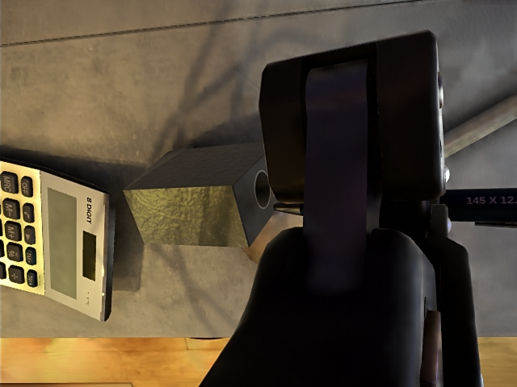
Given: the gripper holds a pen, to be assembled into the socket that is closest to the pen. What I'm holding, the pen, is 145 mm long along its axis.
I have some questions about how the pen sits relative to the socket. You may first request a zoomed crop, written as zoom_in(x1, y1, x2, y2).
zoom_in(210, 140, 340, 270)
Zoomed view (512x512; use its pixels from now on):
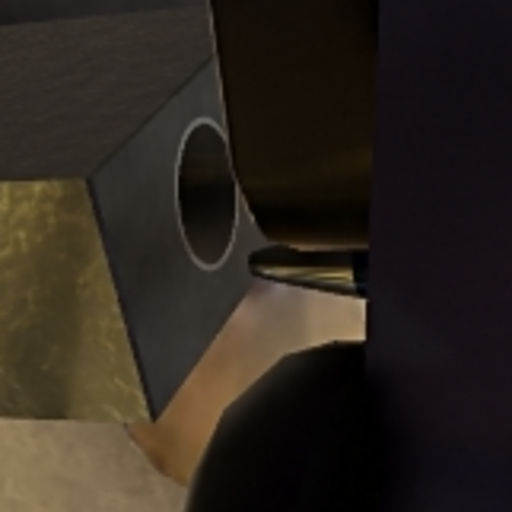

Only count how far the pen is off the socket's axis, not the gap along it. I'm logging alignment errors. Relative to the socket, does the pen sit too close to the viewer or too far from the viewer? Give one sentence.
It sits too far from the viewer.

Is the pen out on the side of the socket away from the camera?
Yes

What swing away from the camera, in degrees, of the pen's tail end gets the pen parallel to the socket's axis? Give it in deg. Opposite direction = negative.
1

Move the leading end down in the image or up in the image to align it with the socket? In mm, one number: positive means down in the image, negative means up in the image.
-8

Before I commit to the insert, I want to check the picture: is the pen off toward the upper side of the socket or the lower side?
It's off toward the lower side in the picture.
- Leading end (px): (253, 263)
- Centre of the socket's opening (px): (208, 194)
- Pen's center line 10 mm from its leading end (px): (332, 262)
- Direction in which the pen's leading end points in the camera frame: [-0.89, 0.03, 0.45]

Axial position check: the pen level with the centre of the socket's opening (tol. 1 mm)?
No
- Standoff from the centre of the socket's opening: 5 mm
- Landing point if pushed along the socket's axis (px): (218, 264)
